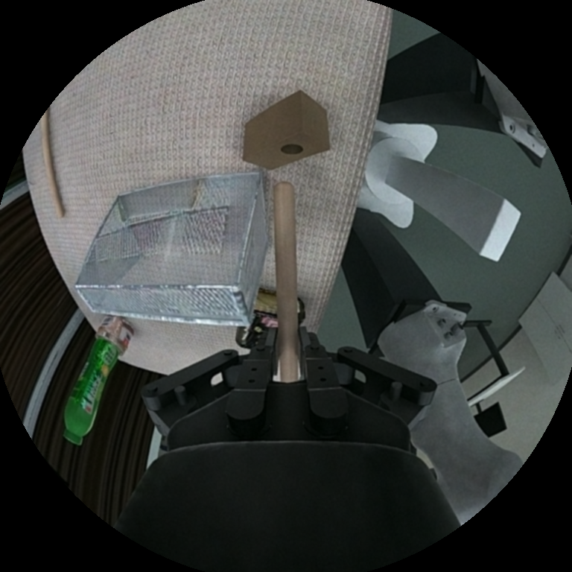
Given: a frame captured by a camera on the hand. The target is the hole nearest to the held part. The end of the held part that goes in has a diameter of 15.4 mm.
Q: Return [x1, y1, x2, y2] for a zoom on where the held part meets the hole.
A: [210, 100, 340, 230]
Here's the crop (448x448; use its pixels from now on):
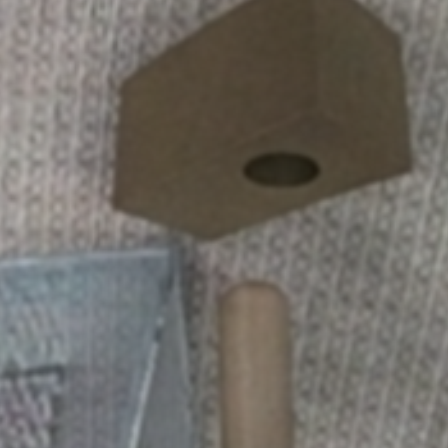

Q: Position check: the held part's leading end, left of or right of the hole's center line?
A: left

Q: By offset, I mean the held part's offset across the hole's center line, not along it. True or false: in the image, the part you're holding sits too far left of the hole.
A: True

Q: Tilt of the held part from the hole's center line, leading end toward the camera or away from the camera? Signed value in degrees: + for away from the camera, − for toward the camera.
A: 0.1

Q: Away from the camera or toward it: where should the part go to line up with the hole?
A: Toward it

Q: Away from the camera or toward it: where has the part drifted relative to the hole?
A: Away from it
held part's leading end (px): (252, 286)
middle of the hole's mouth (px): (281, 170)
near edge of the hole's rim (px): (282, 152)
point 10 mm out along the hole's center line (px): (282, 209)
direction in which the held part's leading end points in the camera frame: [-0.03, -0.99, -0.14]
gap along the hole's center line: 26 mm
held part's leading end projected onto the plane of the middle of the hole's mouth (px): (252, 180)
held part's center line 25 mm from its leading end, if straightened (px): (253, 398)
